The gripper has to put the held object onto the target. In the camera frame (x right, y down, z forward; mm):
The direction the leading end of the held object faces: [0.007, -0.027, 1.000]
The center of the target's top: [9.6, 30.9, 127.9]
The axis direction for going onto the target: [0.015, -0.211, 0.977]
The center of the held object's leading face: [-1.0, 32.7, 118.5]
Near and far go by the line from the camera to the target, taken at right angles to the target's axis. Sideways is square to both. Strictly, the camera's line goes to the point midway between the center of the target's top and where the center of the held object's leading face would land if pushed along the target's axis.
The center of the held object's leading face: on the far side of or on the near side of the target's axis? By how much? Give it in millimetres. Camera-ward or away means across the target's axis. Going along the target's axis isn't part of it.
near side, 0.7 mm

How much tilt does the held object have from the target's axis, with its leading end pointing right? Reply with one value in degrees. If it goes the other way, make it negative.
-1

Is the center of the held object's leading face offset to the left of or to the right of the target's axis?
left

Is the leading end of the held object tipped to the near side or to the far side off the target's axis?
far side
